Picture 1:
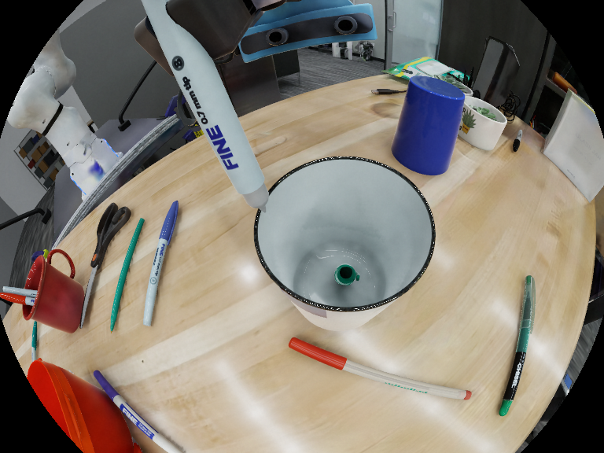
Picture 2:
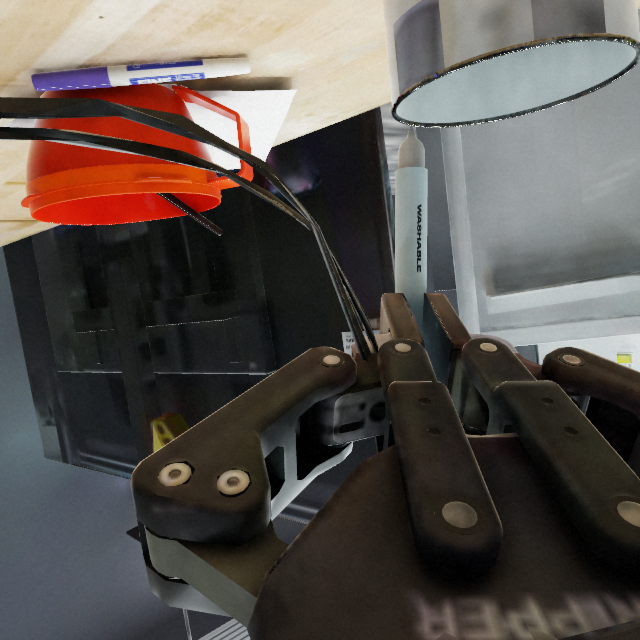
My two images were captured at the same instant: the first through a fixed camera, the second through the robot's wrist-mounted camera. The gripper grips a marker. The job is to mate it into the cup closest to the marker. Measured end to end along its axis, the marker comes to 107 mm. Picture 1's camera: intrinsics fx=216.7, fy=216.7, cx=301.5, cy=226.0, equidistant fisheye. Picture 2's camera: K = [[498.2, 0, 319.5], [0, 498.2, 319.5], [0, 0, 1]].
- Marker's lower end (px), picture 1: (265, 212)
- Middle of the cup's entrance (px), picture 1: (346, 215)
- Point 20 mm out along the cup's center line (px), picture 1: (348, 178)
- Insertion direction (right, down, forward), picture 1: [0.12, 0.55, 0.83]
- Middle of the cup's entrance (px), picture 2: (506, 92)
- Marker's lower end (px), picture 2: (411, 126)
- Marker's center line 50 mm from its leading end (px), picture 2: (410, 277)
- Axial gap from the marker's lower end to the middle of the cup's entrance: 5.2 mm
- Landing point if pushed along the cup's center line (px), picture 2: (409, 109)
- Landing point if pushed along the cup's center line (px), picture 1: (268, 219)
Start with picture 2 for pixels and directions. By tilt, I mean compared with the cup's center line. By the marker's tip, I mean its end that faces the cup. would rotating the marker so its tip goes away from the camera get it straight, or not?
no
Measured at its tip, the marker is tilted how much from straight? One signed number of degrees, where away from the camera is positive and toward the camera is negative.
+6°
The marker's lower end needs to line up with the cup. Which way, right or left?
Right
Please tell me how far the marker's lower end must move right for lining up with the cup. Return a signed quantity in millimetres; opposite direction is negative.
30.4
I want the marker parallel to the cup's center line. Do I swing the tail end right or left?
Right
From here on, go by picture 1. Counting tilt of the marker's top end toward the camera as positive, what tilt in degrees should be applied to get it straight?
6°
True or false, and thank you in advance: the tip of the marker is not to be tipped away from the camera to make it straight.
False
